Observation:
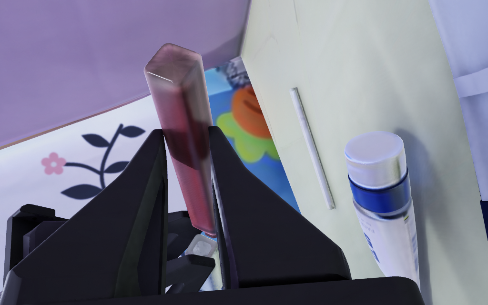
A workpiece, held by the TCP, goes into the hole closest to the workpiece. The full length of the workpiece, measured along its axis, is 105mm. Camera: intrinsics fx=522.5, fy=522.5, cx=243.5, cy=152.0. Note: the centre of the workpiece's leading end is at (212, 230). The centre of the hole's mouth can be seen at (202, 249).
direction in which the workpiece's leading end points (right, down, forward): [0.05, 0.53, 0.84]
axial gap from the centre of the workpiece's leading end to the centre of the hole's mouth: 3.2 mm
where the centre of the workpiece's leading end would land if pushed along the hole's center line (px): (213, 233)
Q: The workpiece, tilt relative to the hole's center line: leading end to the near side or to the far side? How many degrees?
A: 1 degree to the far side
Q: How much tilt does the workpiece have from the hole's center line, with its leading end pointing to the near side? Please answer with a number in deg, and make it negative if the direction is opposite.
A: -1
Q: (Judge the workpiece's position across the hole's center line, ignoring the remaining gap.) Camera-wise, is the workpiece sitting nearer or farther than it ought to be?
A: farther
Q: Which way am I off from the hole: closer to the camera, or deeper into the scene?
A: Deeper into the scene.
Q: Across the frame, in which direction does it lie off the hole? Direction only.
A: right
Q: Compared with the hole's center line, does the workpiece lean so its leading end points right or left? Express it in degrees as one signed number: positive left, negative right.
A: 0
